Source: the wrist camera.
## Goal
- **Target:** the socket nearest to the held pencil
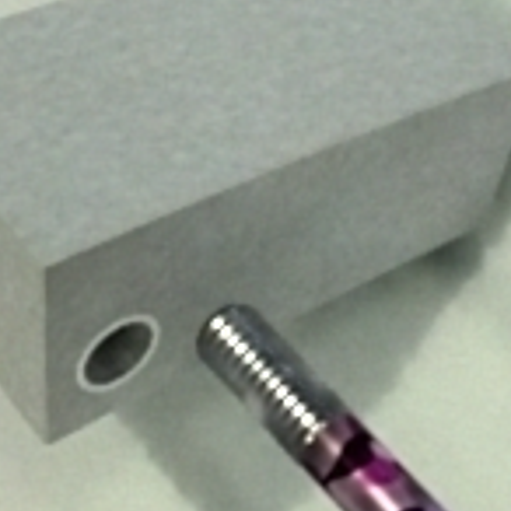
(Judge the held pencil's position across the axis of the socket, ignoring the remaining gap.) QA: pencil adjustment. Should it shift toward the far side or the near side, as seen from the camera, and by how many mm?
Far side, 3.0 mm

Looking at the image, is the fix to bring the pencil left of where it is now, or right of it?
The fix is to bring it left.

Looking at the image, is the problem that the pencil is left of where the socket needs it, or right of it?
It's right of it.

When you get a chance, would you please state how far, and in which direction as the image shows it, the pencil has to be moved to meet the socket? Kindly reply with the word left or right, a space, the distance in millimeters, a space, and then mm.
left 10.8 mm
